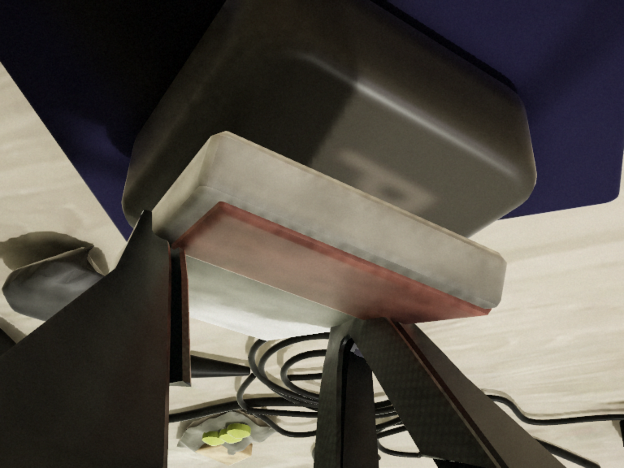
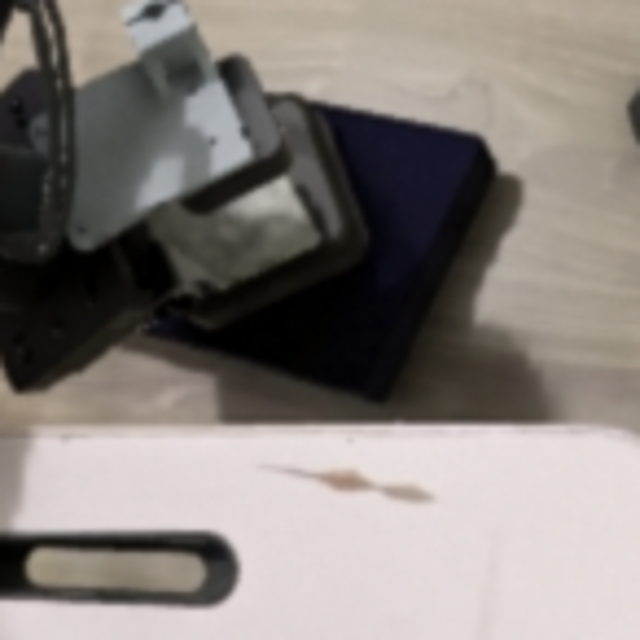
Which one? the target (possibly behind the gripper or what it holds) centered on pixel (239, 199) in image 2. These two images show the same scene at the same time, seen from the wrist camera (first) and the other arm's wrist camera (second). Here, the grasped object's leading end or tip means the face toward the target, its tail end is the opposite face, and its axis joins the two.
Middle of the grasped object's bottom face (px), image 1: (270, 253)
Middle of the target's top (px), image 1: (317, 207)
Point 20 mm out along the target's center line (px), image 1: (312, 274)
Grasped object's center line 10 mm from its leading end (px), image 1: (257, 301)
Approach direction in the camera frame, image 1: [0.06, -0.82, 0.57]
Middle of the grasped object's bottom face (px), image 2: (186, 243)
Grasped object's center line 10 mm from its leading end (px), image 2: (185, 235)
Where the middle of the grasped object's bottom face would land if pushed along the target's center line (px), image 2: (214, 261)
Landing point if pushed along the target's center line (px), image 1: (285, 130)
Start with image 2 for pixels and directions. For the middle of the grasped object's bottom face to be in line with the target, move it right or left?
Right
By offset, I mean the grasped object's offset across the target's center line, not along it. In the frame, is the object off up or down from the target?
down
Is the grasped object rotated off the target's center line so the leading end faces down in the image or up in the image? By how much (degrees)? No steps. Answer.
Down, 6.8 degrees
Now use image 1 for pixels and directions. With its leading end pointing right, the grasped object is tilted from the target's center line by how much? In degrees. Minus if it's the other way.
9.1
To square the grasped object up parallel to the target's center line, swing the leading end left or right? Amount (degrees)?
Left, 9.1 degrees
